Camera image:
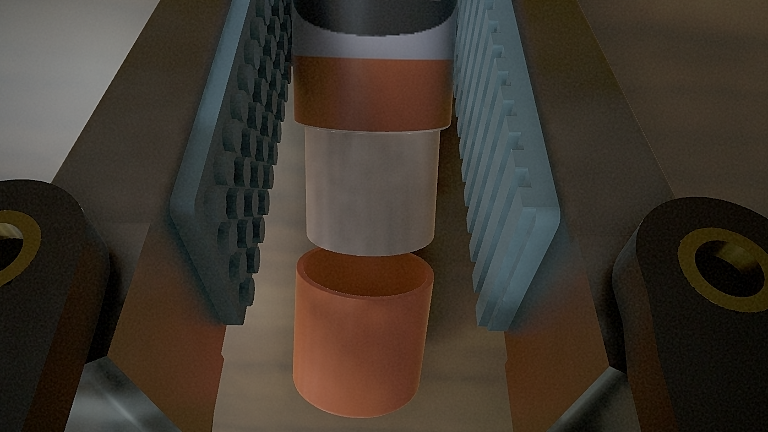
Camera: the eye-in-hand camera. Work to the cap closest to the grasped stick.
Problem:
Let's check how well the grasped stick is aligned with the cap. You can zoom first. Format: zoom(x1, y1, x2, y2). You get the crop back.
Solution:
zoom(150, 0, 570, 420)
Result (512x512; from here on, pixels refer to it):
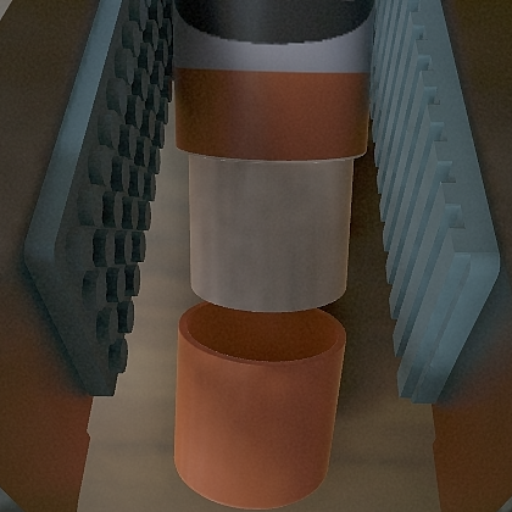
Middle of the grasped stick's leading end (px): x=268, y=283
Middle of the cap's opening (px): x=263, y=326
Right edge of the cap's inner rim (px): x=338, y=332
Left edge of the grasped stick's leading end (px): x=191, y=281
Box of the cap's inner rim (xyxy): [187, 297, 336, 361]
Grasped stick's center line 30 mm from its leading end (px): x=273, y=72
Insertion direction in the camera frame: [-0.09, 0.94, 0.32]
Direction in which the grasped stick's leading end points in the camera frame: [-0.03, 0.95, 0.30]
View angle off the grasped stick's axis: 70.5°
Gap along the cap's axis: 8.0 mm
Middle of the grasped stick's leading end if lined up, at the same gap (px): x=267, y=277
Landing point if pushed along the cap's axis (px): x=264, y=333
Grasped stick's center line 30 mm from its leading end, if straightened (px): x=287, y=73
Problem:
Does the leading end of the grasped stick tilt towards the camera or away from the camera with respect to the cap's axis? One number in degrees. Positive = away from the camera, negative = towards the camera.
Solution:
-0.9
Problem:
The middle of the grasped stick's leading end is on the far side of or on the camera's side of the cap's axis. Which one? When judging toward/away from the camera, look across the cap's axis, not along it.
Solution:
Camera's side
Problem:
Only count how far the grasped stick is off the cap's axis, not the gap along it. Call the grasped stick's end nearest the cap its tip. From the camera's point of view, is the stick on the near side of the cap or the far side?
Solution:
The near side.
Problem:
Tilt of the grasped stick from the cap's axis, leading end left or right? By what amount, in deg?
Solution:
Right, 3.6°
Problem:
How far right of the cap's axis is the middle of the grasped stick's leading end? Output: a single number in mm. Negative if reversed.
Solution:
0.3
